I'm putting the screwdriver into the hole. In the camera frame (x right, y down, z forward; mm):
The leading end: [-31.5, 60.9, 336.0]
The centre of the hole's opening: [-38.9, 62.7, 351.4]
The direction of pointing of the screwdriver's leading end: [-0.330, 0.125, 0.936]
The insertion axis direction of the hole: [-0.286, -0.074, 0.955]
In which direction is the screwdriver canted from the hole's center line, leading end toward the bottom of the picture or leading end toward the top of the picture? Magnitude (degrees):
11° down

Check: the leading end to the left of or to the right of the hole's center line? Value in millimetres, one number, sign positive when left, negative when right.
-2.7

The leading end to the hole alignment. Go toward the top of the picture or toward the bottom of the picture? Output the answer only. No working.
down

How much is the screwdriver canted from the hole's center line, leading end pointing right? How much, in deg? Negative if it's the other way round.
-3
